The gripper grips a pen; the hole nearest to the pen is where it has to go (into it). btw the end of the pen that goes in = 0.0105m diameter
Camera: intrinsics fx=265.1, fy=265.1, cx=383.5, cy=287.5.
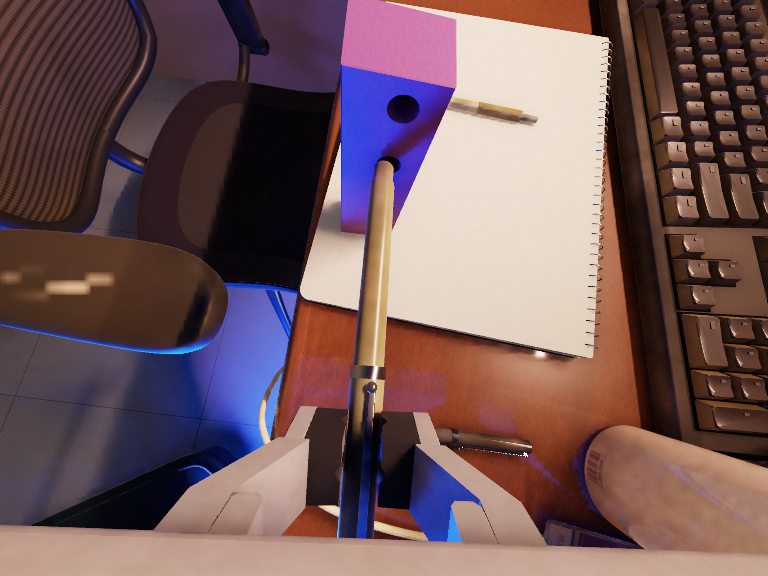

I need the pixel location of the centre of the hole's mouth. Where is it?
(388, 165)

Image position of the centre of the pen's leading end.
(383, 167)

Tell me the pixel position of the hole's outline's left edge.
(376, 164)

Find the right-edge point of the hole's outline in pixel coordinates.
(401, 166)

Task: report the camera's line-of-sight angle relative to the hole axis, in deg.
53

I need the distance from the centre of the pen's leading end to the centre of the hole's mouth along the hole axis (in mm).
4.5

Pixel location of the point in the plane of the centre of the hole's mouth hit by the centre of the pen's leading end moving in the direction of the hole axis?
(384, 158)

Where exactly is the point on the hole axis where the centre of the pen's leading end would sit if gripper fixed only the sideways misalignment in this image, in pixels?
(388, 173)

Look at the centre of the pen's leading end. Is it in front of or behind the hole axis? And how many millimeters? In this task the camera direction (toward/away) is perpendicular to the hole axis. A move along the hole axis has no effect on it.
4.1 mm in front

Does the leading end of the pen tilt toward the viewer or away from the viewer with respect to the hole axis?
away

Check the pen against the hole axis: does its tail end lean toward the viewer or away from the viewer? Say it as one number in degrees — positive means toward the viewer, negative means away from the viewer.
7
